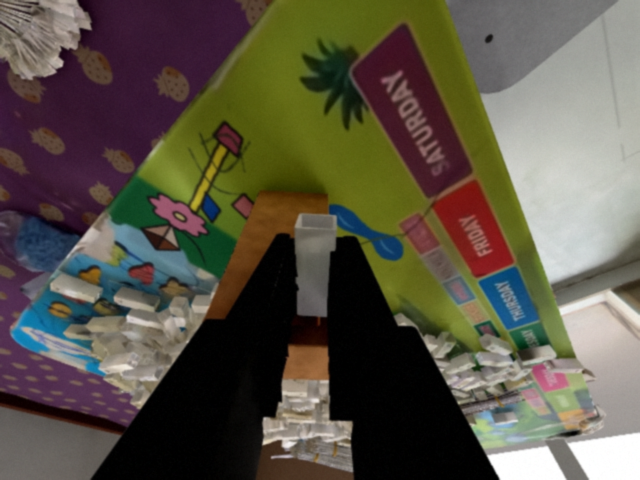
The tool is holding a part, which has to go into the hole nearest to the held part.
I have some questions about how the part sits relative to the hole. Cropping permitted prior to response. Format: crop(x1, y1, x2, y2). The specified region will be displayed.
crop(230, 170, 420, 360)
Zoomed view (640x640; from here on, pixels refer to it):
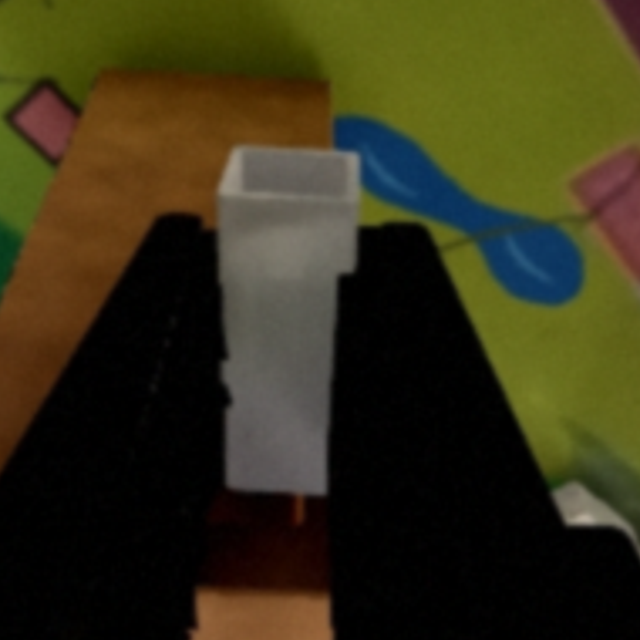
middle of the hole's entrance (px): [244, 472]
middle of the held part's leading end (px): [282, 455]
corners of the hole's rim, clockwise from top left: [192, 423], [303, 428], [302, 526], [179, 521]
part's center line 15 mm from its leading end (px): [287, 304]
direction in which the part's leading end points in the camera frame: [-0.04, 0.90, 0.44]
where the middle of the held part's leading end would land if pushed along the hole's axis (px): [281, 477]
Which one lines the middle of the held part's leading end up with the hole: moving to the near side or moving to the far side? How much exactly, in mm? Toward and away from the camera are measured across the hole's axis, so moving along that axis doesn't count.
0.3 mm to the far side
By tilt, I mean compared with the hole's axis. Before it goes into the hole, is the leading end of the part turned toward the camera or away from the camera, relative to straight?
toward
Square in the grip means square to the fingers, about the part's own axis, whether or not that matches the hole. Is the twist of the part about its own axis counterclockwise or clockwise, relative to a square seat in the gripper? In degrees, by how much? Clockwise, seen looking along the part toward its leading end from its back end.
2° clockwise
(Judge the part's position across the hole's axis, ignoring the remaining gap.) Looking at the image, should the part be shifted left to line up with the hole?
Yes
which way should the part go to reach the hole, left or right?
left
